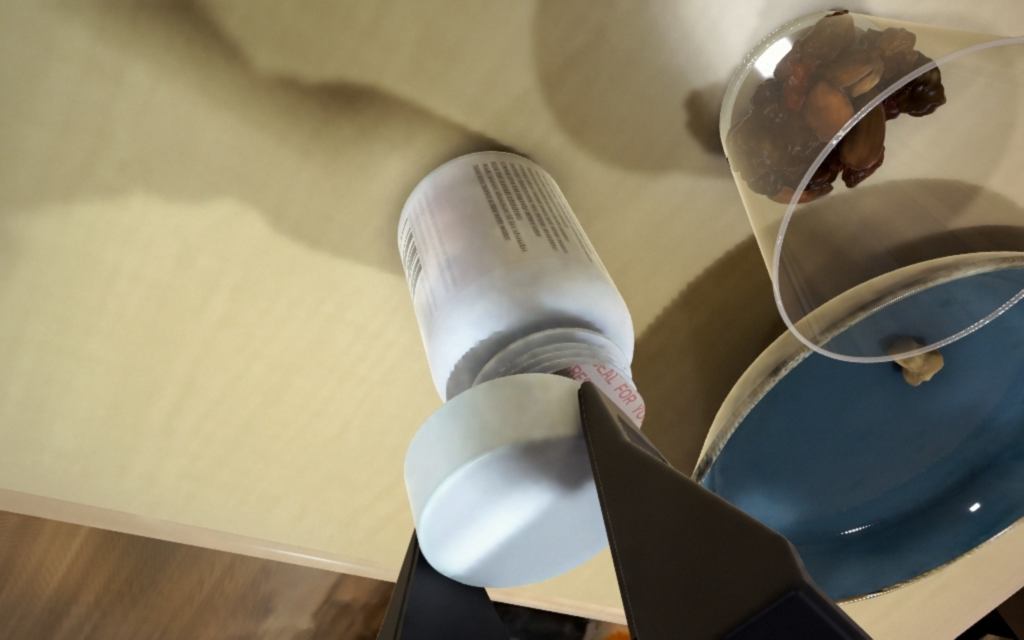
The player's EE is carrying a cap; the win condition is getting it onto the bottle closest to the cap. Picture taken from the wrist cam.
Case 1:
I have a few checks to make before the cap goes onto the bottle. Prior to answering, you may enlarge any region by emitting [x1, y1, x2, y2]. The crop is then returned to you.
[190, 50, 780, 640]
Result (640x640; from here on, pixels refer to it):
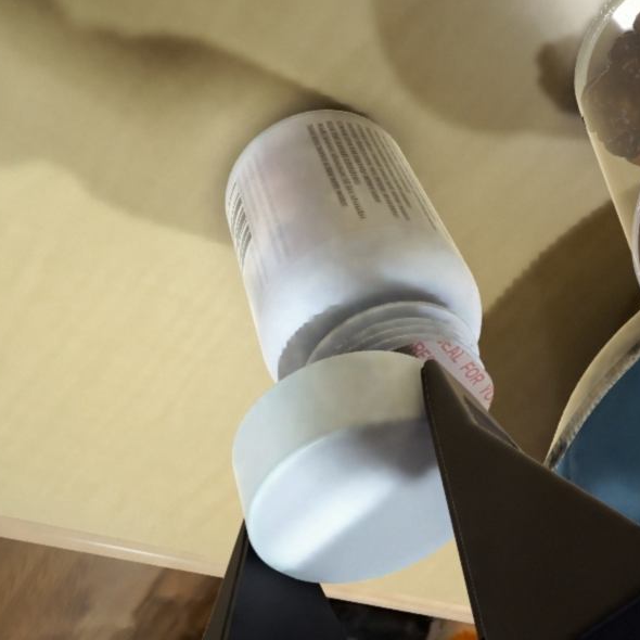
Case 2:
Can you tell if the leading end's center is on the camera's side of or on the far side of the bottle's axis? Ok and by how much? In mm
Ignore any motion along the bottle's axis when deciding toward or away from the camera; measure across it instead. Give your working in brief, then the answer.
Leading end at (347,438), bottle at (410,414)
Gap along the axis ≈ 8.1 mm
Pushed straight on, it lands at (338,408)
Its miss has a component of 31.0 px towards the camera
Scale that way ≈ 3.37 px/mm
Offset = 31.0 / 3.37 = 9.2 mm
So: Camera's side, 9.2 mm
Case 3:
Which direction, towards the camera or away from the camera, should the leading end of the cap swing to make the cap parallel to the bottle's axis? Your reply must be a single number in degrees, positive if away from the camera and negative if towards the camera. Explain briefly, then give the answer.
If it were straight, the cap would be seen about 49° from end-on
It's seen about 49° from end-on
Its rear end leans 49 - 49 = 0°
So: 0
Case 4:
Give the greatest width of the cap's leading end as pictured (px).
234 px
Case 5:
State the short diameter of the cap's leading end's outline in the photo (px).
154 px
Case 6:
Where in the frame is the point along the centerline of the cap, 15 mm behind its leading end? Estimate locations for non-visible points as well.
(368,499)
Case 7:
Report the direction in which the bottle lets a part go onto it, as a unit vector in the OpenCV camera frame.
[-0.24, -0.61, 0.76]
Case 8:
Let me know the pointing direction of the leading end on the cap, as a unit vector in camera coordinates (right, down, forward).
[-0.25, -0.61, 0.76]
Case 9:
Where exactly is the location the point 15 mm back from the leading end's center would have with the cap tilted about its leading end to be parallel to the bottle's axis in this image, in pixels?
(368,499)
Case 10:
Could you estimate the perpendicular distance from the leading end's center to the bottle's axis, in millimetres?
16.0 mm
